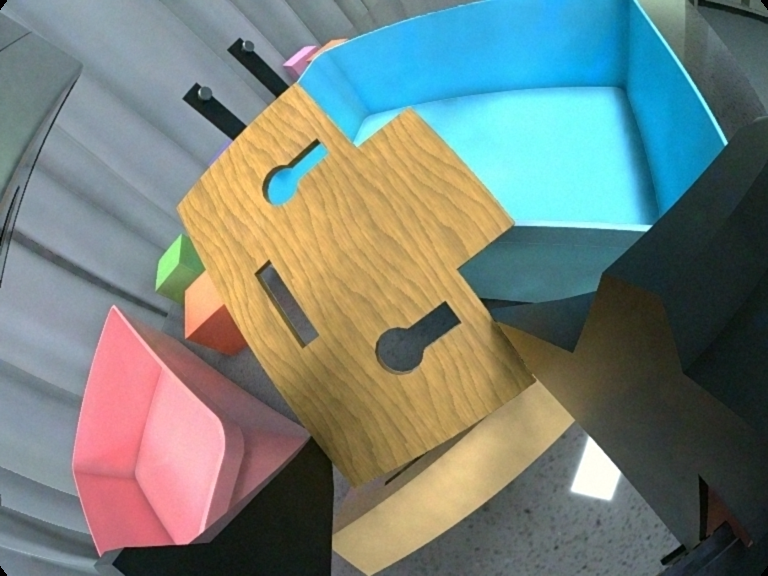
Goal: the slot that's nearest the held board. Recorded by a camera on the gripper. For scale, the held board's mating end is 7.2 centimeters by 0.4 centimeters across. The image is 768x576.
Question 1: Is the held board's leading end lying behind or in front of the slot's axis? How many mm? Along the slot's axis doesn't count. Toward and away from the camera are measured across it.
In front, 31.8 mm
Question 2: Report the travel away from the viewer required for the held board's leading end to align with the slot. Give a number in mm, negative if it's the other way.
31.8
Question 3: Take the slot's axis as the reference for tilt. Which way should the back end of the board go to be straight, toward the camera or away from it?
Away from the camera, by 2°.
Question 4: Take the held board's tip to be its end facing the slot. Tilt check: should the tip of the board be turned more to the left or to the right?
right
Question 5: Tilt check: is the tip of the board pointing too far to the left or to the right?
left
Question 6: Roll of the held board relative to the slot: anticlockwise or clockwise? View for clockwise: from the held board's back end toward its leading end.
Clockwise
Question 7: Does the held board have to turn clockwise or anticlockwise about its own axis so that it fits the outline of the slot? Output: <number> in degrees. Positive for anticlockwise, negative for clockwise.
7
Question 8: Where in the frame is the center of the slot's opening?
[445, 434]
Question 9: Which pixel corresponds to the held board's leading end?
[439, 442]
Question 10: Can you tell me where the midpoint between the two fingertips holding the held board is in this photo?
[405, 396]
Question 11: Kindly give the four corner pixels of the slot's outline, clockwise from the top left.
[385, 481], [508, 372], [510, 375], [384, 486]
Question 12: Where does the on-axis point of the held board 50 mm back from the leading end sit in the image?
[345, 317]
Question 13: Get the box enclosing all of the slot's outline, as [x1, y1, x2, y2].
[384, 372, 510, 486]
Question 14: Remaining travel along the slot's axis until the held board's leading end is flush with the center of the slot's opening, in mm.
9.8 mm
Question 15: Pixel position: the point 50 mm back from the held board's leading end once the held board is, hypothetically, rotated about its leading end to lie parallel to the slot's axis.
[328, 333]
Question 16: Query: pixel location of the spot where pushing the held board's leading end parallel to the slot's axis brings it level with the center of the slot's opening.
[459, 461]
